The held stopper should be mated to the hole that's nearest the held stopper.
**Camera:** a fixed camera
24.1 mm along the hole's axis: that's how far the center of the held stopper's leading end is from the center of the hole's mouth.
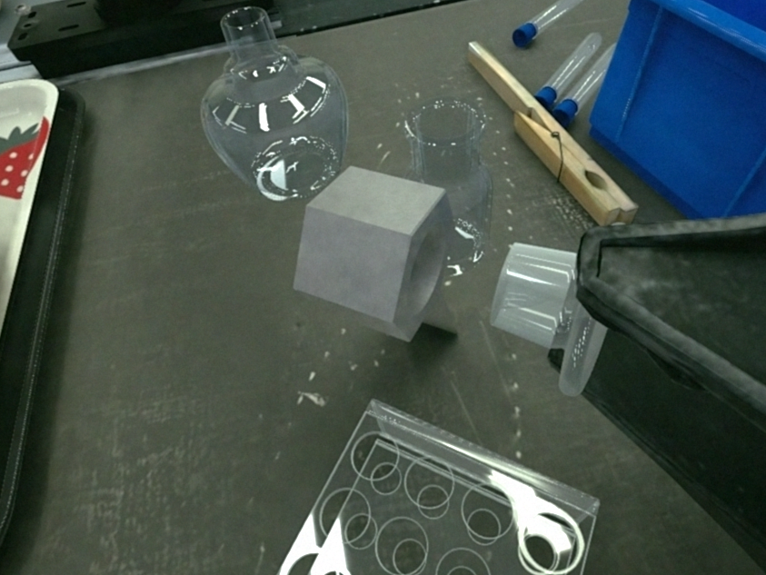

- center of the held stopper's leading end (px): (503, 284)
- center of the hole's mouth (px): (427, 269)
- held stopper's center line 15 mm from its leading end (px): (568, 302)
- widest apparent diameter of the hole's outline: 97 px
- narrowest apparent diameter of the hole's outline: 27 px
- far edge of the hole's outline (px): (439, 272)
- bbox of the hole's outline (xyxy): [407, 222, 445, 315]
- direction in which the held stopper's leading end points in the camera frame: [-0.91, -0.28, 0.32]
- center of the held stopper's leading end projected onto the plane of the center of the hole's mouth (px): (409, 255)

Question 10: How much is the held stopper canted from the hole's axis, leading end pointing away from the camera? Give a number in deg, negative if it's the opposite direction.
0

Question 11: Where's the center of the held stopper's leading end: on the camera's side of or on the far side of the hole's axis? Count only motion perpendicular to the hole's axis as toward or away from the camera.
camera's side

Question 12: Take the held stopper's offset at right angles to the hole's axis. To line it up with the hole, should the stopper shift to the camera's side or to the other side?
the other side
